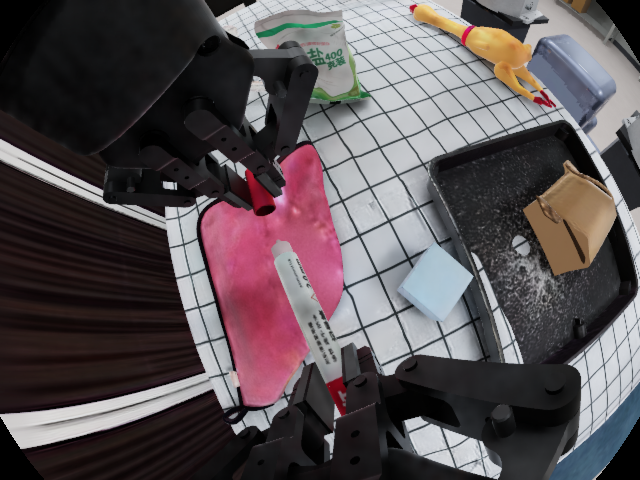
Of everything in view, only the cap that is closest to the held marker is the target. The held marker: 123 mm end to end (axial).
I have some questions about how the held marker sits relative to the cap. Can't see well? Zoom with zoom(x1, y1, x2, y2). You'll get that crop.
zoom(230, 170, 360, 300)
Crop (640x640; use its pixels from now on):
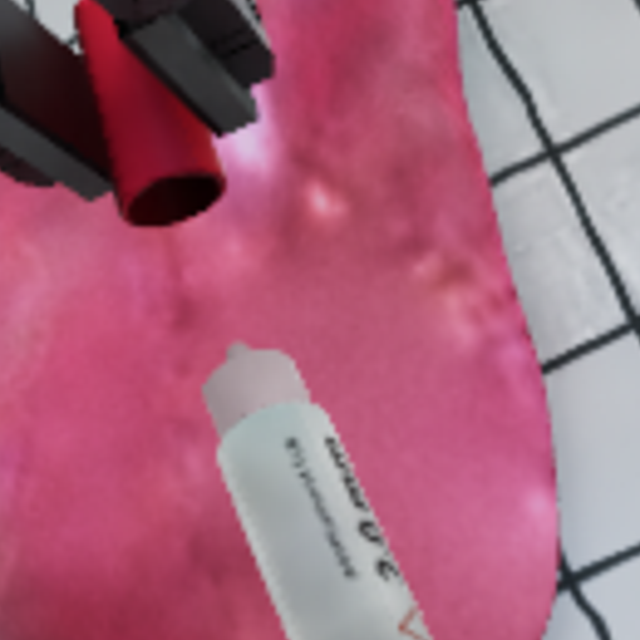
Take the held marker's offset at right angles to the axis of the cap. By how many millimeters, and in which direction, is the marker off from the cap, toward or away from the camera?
3.9 mm toward the camera
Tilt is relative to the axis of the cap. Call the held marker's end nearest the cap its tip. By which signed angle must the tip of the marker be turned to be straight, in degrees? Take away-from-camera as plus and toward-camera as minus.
-17°
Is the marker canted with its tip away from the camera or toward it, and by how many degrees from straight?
Tip away from the camera, 17°
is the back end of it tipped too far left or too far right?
right
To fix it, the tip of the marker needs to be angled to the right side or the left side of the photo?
It needs to be angled to the right side.
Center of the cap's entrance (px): [174, 200]
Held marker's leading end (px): [234, 346]
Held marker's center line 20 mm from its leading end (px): [285, 467]
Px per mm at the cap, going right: 7.0
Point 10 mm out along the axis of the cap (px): [193, 262]
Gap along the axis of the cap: 25.1 mm
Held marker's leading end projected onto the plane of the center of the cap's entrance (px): [182, 184]
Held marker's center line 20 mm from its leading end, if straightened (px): [281, 486]
